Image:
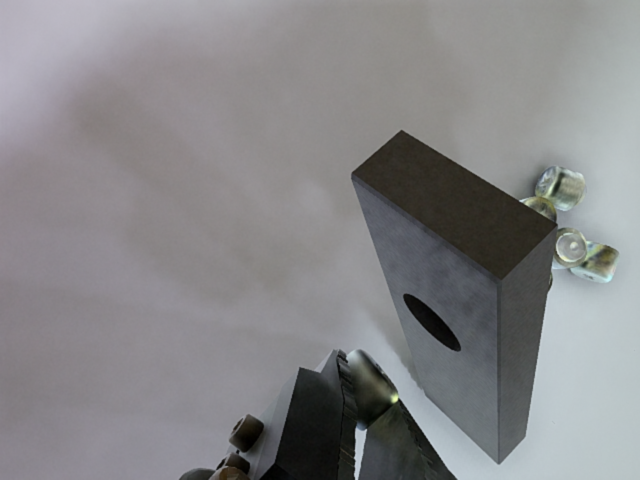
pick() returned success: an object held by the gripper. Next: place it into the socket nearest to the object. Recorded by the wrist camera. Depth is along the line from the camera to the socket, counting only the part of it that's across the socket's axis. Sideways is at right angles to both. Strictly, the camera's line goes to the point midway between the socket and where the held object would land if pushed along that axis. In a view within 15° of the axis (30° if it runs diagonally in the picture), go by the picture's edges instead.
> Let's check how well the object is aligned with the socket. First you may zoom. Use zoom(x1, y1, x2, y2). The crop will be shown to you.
zoom(360, 260, 530, 430)
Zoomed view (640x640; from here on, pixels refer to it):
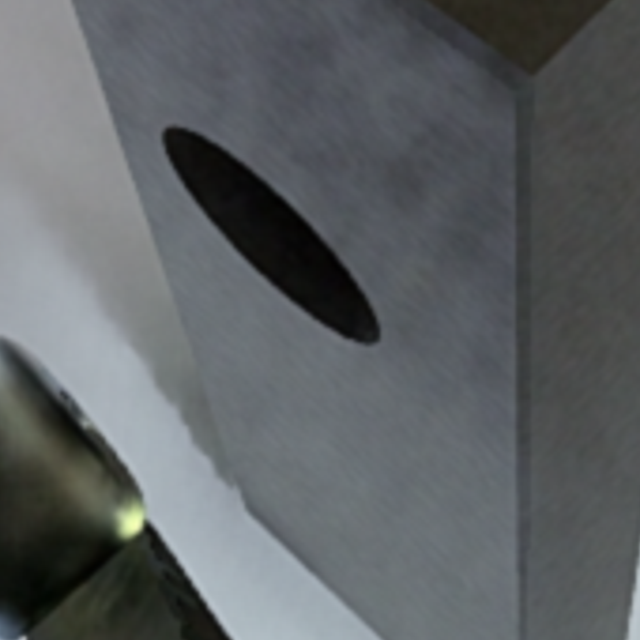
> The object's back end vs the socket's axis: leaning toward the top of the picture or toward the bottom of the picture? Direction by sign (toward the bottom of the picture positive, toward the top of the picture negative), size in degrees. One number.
-4
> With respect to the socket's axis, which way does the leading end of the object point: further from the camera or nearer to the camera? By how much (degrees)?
nearer, 11 degrees
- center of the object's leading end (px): (80, 415)
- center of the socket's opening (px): (268, 235)
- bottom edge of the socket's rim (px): (375, 343)
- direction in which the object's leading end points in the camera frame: [0.76, -0.65, 0.00]
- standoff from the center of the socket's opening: 15.0 mm
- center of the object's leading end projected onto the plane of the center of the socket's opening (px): (257, 242)
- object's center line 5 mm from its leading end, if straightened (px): (19, 474)
